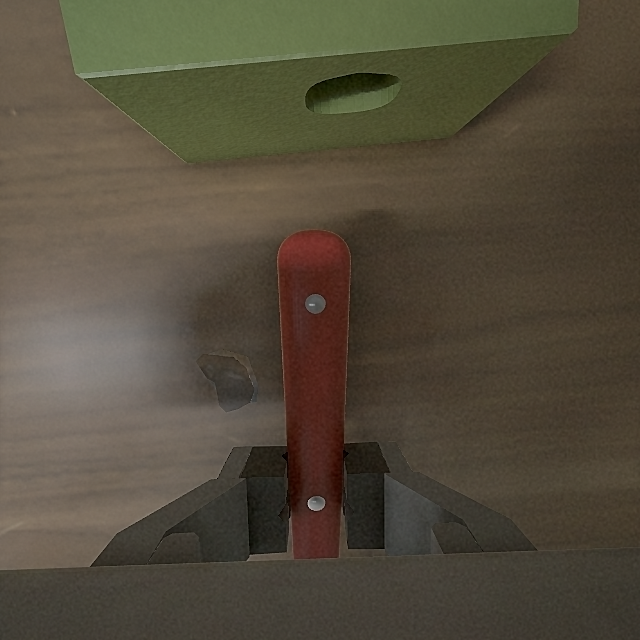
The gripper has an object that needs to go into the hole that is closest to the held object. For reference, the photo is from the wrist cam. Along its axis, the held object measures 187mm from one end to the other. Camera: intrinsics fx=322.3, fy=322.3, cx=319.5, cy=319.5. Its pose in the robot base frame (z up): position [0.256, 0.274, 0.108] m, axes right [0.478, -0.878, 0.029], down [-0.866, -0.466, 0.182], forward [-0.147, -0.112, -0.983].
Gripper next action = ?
Swing the object's rear end 6 deg to the right, pivoting on its leading end. Move the object 10.8 mm to the right and 1.3 mm further from the camera. Then guide it straight in.
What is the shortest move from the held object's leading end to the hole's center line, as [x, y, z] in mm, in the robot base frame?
[6.1, -8.9, -0.3]
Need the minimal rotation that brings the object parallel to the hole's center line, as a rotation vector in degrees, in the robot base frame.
[0, 1, 6]
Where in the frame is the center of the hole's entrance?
[352, 95]
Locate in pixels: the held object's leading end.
[313, 229]
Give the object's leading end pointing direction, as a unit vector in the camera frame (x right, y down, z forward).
[0.00, -0.98, -0.19]
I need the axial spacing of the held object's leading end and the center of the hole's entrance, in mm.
26.2 mm
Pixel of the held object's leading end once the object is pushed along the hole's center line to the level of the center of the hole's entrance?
[300, 100]
